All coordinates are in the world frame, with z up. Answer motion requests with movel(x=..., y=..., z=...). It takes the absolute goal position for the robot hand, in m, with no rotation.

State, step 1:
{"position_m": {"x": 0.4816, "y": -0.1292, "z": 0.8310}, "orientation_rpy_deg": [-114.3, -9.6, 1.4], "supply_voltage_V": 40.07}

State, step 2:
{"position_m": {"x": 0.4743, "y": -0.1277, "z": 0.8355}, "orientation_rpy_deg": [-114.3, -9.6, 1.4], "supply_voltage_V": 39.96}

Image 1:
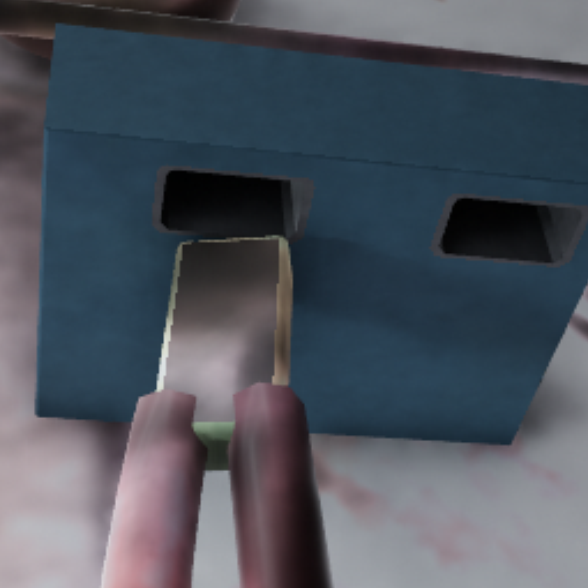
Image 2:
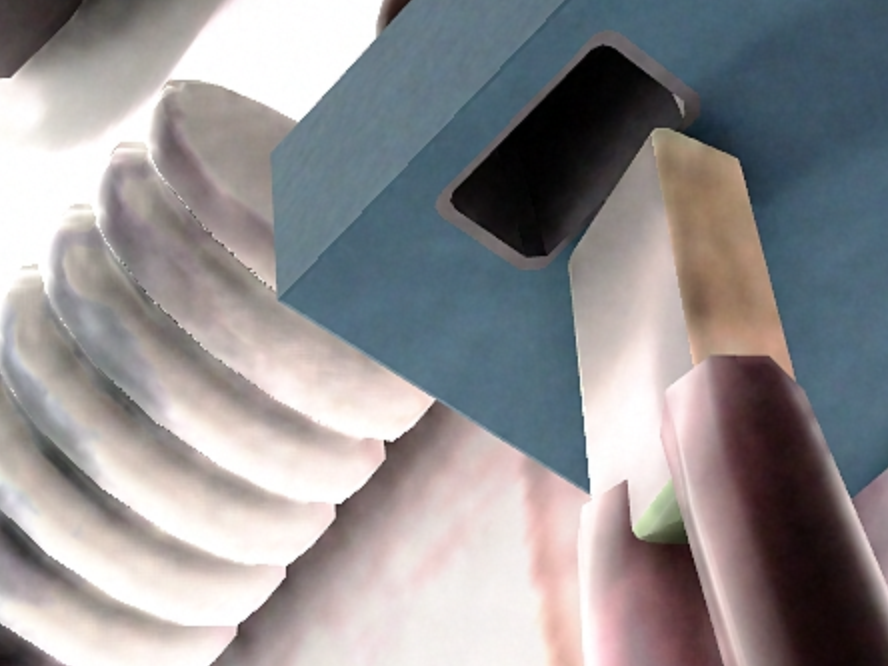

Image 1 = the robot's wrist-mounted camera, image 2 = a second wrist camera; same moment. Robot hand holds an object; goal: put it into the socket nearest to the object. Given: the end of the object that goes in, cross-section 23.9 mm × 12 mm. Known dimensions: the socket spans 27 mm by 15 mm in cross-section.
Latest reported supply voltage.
39.96 V

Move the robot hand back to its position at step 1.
movel(x=0.4816, y=-0.1292, z=0.8310)

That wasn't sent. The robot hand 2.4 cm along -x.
movel(x=0.4503, y=-0.1277, z=0.8355)
